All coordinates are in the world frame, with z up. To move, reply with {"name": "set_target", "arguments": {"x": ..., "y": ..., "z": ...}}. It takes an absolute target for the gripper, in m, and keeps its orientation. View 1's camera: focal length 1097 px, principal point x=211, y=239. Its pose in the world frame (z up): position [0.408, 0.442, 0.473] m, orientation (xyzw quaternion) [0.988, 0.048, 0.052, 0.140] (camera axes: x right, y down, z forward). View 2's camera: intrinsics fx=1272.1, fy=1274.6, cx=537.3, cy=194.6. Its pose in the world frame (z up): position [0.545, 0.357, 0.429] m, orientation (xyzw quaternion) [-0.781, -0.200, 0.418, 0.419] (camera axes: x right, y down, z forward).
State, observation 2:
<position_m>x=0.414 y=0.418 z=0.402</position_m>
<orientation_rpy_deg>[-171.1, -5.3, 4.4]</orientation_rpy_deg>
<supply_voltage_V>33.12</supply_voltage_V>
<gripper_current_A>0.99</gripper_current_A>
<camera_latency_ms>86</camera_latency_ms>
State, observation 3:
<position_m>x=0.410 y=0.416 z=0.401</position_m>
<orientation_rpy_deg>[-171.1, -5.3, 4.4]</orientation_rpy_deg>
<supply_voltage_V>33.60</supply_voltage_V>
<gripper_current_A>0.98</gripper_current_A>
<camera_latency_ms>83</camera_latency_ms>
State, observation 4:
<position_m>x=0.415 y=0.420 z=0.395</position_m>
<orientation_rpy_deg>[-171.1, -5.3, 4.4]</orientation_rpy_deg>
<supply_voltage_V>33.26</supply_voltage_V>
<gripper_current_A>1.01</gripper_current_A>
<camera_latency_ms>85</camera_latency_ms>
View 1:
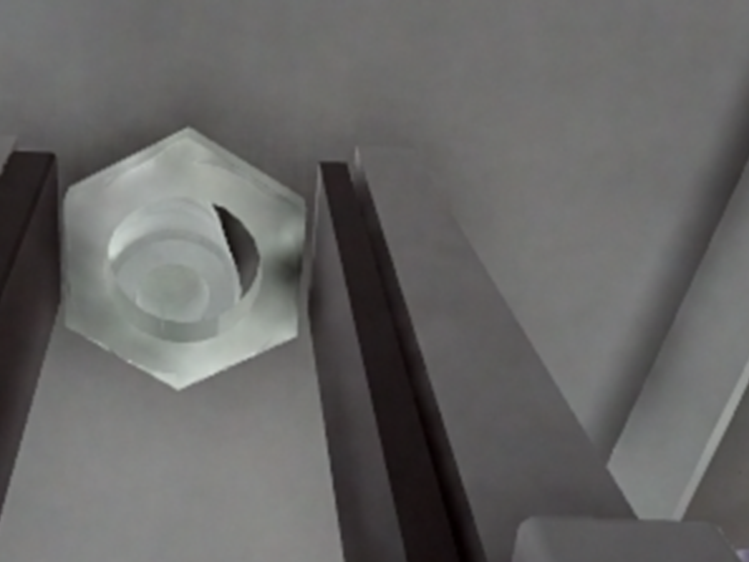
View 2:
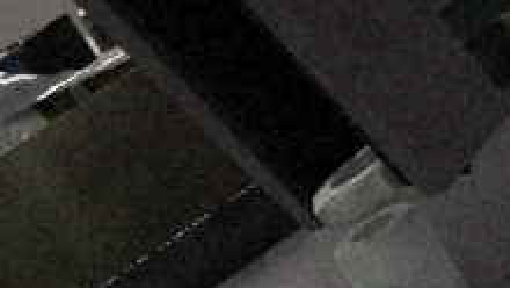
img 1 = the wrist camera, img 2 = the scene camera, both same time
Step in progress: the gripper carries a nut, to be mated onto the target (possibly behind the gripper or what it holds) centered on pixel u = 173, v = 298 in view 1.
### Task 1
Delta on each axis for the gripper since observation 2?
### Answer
x=0.001 y=0.002 z=-0.007
